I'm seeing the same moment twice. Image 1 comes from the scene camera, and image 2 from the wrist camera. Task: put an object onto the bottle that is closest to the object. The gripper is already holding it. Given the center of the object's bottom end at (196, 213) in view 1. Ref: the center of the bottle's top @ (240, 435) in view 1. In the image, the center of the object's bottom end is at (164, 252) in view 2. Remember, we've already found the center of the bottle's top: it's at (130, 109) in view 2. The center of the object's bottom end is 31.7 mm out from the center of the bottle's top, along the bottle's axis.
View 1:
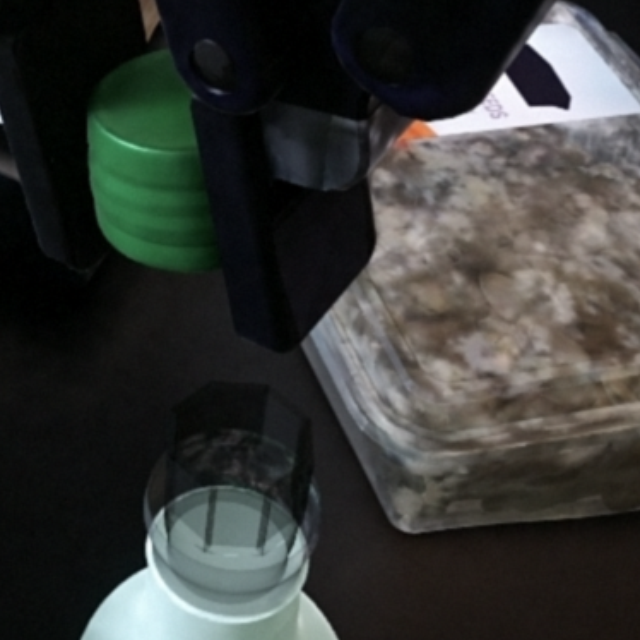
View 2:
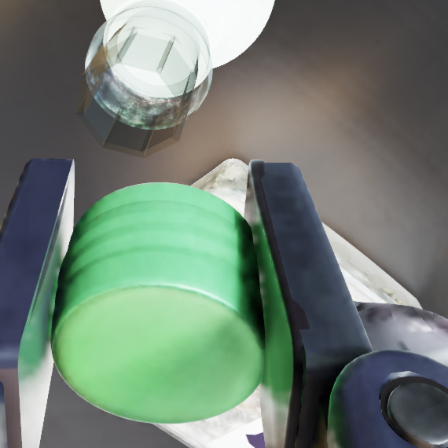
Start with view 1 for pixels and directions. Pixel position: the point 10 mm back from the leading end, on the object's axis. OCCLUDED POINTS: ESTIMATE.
(192, 147)

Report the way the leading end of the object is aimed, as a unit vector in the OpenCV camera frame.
[0.10, 0.79, 0.61]

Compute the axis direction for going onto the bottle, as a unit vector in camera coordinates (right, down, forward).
[0.00, 0.74, 0.67]

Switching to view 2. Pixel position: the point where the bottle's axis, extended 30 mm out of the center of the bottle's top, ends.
(83, 215)

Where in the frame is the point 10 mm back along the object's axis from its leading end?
(161, 309)

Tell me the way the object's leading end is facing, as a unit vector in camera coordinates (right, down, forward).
[0.06, -0.50, 0.86]

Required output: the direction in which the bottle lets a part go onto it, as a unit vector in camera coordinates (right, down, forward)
[0.19, -0.49, 0.85]

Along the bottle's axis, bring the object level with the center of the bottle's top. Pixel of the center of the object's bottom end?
(195, 131)

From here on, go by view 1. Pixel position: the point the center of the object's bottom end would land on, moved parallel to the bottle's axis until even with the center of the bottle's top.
(185, 381)

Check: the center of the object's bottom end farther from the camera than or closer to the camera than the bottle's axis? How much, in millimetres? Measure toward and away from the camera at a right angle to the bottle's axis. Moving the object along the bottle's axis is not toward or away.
9.0 mm farther

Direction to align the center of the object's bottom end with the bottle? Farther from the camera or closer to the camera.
Closer

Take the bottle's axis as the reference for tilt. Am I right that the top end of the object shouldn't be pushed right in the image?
No

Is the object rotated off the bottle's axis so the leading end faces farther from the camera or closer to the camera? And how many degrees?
4° closer

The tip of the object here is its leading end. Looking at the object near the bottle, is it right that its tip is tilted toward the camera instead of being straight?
Yes

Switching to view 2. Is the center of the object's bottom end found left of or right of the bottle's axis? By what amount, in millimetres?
12.3 mm right

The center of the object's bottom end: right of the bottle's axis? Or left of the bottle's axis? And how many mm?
12.3 mm right

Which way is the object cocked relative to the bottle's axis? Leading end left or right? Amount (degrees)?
7° left

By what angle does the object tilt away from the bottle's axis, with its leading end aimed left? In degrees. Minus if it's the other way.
7
